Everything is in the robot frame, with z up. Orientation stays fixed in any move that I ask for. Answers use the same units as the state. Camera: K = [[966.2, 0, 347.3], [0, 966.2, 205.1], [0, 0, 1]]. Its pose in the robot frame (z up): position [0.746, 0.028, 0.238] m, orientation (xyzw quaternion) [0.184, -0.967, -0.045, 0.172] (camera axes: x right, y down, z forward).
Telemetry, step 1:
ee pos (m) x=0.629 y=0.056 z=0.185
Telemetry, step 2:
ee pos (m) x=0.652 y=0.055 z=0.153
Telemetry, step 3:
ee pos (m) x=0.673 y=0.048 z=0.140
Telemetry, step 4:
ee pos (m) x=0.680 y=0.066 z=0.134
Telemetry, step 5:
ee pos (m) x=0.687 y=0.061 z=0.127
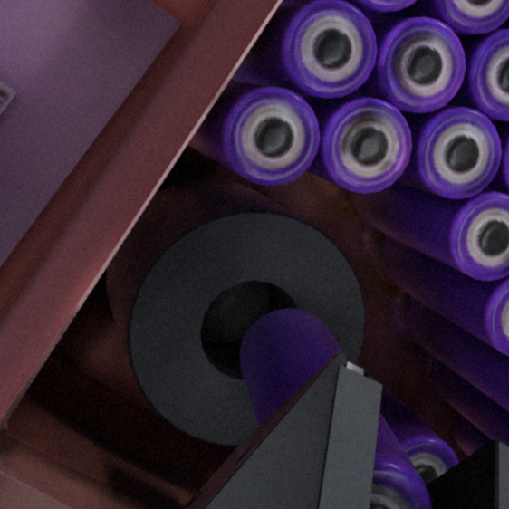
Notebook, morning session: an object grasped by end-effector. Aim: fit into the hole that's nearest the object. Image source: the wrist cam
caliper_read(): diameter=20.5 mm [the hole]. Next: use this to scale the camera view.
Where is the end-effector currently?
x=0.687 y=0.061 z=0.127
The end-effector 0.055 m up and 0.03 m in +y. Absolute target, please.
x=0.687 y=0.091 z=0.182
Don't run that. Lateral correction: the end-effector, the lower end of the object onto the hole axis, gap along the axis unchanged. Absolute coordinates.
x=0.691 y=0.062 z=0.127
